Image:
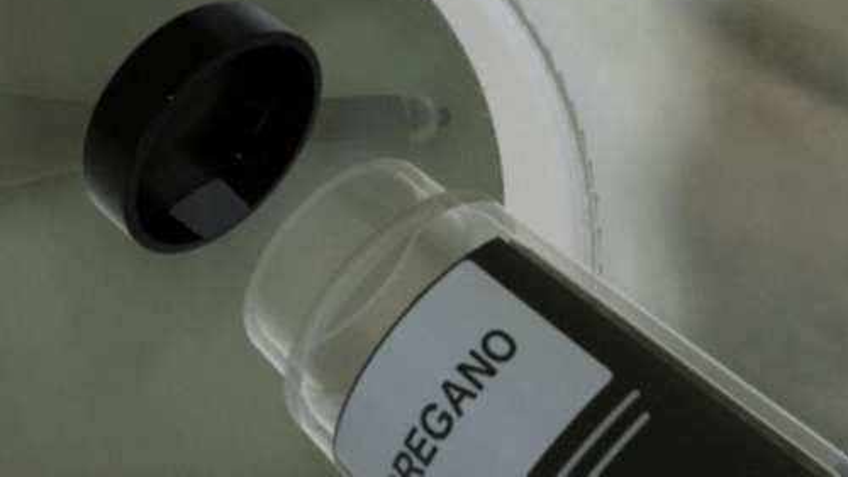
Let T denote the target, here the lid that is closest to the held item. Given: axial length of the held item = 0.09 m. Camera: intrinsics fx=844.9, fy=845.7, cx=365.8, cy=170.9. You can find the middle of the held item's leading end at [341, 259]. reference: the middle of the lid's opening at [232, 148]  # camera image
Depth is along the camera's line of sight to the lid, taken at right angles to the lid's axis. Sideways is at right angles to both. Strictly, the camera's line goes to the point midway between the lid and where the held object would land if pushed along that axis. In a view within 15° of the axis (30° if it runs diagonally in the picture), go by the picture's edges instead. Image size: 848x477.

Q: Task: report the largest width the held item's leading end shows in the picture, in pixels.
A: 238 px
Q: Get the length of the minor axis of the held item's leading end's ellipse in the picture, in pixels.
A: 121 px
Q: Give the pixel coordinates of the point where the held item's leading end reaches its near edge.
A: [288, 217]
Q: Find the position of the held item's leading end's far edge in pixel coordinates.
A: [383, 292]
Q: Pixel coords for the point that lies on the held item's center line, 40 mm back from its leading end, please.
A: [535, 432]
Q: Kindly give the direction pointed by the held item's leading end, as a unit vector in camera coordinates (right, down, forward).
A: [-0.66, -0.52, 0.54]
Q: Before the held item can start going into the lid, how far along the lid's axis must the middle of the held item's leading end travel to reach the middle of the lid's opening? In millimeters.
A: 28 mm
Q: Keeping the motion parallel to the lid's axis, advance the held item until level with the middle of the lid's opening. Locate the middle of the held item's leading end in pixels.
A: [222, 163]
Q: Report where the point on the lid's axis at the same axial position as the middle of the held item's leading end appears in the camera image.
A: [352, 243]
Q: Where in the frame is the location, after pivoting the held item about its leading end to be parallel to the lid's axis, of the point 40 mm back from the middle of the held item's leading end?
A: [549, 427]
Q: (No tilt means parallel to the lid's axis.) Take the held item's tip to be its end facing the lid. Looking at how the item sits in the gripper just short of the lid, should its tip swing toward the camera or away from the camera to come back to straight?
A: Its tip should swing 10° toward the camera.
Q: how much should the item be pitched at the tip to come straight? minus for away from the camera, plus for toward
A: +10°
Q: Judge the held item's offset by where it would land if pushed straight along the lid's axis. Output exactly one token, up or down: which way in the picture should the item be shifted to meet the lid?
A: up
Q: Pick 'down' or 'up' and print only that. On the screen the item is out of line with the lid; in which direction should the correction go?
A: up
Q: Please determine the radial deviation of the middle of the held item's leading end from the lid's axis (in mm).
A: 3 mm
